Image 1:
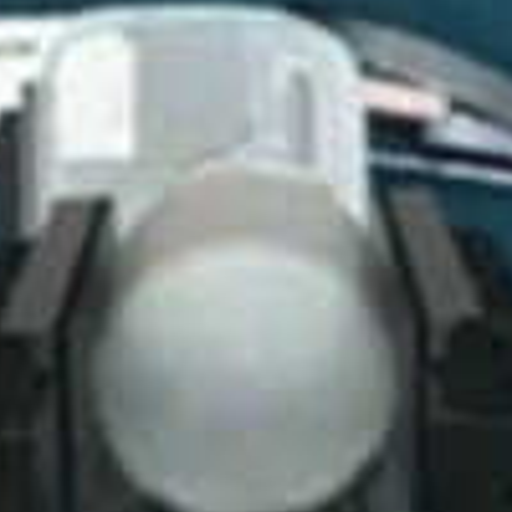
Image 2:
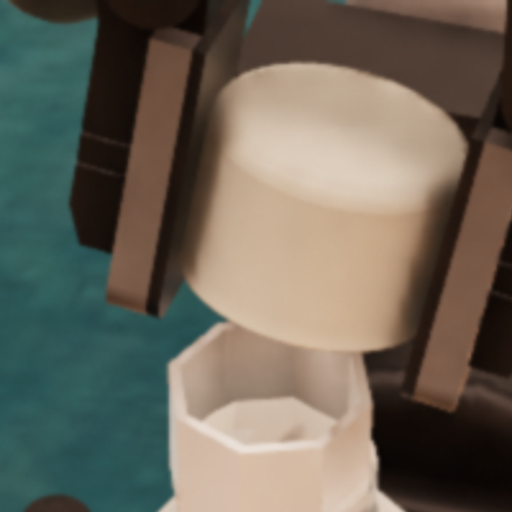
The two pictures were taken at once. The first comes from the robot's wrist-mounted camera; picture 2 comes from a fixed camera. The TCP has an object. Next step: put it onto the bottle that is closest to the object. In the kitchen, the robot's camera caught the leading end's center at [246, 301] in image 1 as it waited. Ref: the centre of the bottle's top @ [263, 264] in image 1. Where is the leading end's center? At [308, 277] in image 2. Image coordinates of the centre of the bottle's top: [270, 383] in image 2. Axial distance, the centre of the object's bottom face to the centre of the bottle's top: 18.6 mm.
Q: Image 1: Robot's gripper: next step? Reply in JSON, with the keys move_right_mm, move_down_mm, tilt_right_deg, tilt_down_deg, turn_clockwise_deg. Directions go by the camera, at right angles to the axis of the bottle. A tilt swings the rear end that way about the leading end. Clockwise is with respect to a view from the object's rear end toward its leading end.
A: {"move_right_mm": 4.7, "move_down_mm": 0.1, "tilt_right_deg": 8, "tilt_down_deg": -11, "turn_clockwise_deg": 0}
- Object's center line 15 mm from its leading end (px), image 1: [245, 364]
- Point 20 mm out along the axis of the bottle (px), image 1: [287, 303]
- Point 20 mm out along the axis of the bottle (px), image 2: [272, 259]
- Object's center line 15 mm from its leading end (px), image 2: [334, 170]
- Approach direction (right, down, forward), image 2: [-0.03, 0.69, 0.72]
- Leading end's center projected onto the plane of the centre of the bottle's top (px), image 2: [305, 391]
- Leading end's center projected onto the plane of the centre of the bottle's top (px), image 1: [227, 265]
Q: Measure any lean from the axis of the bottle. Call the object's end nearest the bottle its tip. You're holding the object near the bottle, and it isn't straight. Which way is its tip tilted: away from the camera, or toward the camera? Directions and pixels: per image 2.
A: toward
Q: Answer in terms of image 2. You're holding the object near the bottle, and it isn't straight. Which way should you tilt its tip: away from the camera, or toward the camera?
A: away
